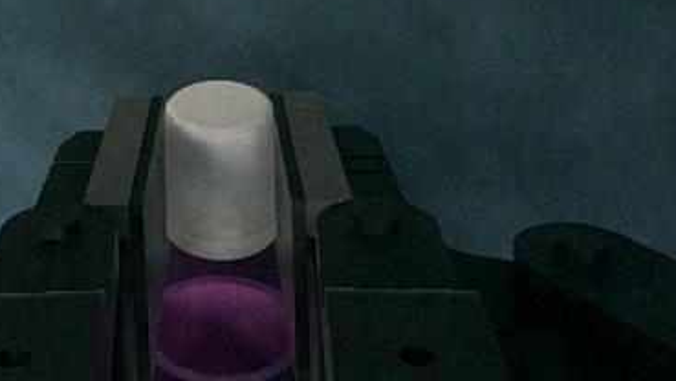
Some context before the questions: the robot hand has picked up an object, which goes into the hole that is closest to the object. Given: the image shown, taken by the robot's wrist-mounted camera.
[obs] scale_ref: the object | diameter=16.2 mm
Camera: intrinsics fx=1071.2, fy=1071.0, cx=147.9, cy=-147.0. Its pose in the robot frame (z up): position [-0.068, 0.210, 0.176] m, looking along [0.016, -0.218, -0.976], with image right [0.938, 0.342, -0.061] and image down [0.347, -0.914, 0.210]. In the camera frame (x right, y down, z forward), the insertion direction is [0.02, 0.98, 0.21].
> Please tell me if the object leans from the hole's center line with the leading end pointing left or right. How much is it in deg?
0°
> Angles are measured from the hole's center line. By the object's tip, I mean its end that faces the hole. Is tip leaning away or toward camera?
away
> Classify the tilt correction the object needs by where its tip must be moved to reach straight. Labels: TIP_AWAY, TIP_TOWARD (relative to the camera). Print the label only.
TIP_TOWARD
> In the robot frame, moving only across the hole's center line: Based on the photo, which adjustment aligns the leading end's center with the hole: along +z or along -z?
+z
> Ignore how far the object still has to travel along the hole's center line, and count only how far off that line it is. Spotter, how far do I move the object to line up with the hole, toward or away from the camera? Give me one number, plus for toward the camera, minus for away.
+3.5 mm
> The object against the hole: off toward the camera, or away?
away
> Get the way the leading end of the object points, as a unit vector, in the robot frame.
[0.37, -0.92, -0.10]
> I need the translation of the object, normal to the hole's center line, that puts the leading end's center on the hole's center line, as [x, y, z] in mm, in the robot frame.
[0.0, 0.0, 3.5]
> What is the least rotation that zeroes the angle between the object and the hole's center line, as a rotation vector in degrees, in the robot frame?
[-5, -2, 0]
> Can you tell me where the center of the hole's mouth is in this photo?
(221, 326)
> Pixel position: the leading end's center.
(221, 222)
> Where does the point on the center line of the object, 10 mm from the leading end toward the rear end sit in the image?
(220, 160)
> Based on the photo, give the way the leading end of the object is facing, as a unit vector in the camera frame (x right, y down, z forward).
[0.03, 0.95, 0.30]
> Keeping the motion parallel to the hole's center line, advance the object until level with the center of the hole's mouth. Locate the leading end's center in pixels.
(222, 310)
